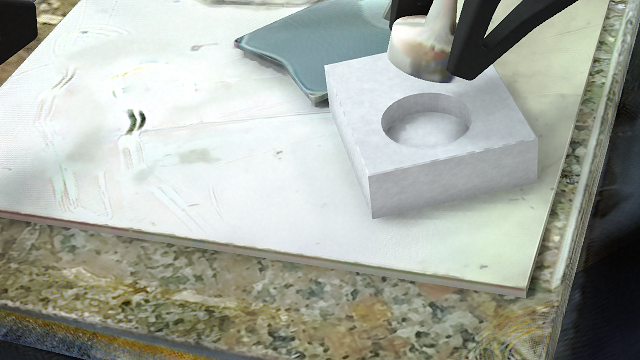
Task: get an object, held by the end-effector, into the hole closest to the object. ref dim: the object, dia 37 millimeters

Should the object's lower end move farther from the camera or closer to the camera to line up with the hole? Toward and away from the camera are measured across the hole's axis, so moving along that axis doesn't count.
closer
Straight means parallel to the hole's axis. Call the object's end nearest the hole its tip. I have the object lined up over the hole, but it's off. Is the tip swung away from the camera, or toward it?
Toward the camera.
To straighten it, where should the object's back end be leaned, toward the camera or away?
It should be leaned toward the camera.
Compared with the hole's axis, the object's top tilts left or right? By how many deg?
15° right
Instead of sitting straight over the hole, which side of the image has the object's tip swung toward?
Left
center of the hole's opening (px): (426, 119)
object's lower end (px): (431, 63)
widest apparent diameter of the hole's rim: 91 px
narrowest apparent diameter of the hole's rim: 55 px
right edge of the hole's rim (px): (472, 116)
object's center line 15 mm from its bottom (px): (439, 30)
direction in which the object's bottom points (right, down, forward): [-0.17, 0.84, 0.51]
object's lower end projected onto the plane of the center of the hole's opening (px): (433, 115)
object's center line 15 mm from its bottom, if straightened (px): (429, 32)
